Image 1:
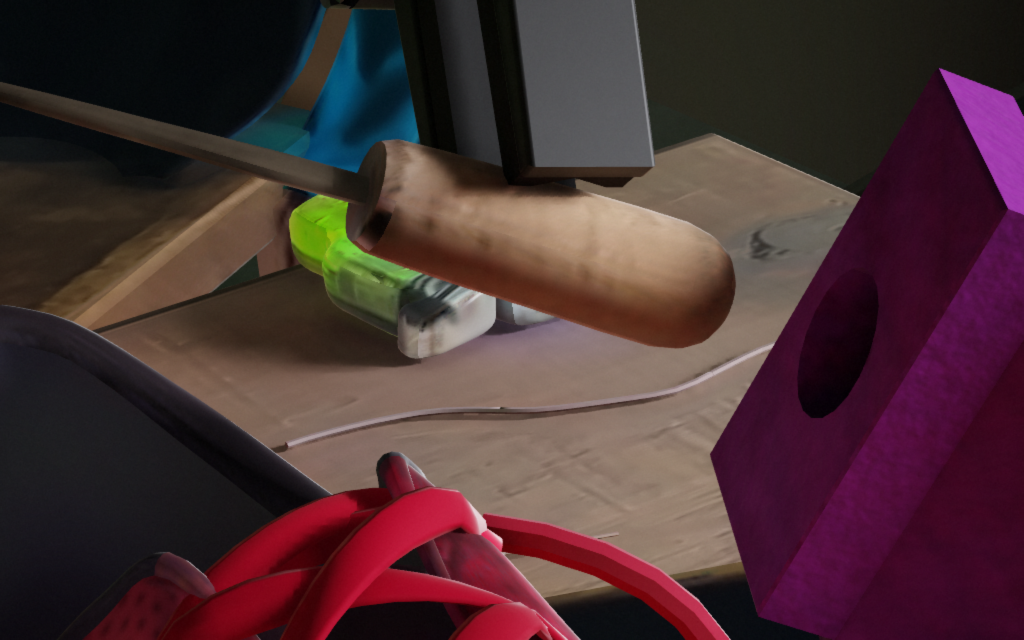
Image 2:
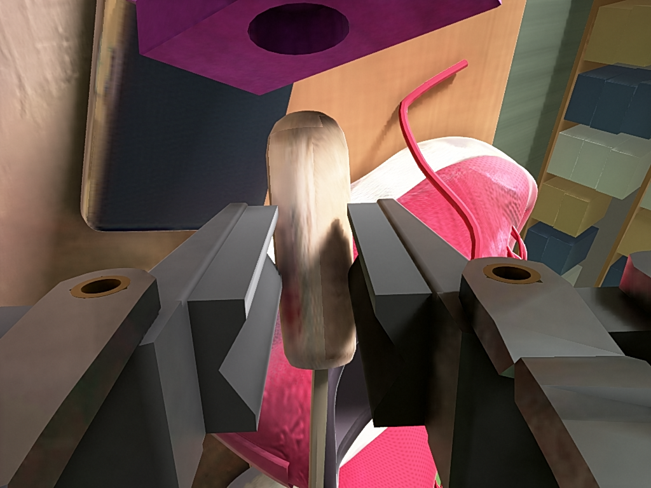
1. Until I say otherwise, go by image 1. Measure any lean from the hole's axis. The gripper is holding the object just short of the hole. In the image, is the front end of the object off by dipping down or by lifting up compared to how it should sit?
up
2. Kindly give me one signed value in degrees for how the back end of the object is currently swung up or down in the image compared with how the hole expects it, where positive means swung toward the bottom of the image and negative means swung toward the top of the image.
+2°
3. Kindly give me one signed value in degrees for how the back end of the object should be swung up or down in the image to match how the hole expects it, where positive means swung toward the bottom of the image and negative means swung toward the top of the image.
-2°
